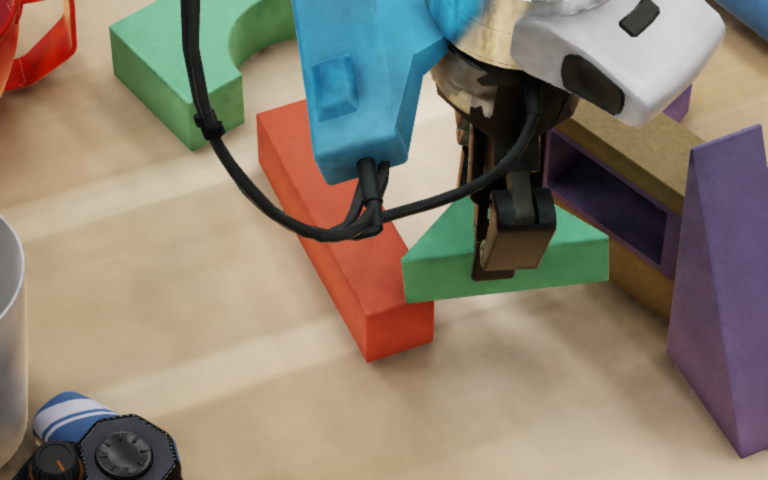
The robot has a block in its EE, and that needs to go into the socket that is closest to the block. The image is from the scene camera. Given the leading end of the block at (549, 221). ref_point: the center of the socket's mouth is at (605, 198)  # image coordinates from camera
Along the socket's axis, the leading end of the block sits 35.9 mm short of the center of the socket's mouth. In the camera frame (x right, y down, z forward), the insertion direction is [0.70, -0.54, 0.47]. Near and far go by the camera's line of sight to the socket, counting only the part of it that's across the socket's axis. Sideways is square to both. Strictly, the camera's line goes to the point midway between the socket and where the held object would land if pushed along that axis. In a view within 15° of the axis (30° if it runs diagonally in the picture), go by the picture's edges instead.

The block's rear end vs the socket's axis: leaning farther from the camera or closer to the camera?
Farther
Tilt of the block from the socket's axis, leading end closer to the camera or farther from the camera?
Closer
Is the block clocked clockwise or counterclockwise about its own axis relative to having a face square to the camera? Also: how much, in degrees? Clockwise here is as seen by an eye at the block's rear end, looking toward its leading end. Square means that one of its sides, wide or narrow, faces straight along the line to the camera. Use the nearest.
Counterclockwise, 23°
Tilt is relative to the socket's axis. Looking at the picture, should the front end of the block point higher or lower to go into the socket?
lower
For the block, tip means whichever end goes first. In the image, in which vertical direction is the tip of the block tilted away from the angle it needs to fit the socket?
Up
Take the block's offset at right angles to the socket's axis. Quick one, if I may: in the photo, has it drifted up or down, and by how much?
Up, 8.7 mm
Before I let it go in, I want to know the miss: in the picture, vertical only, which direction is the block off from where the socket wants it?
Up
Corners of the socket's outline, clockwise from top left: (551, 130), (667, 212), (660, 266), (546, 184)
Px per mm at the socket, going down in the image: 2.0
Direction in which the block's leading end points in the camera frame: [0.62, -0.67, 0.41]
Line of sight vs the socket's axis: 58°
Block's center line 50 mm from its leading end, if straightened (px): (479, 276)
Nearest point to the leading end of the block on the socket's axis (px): (557, 237)
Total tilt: 10°
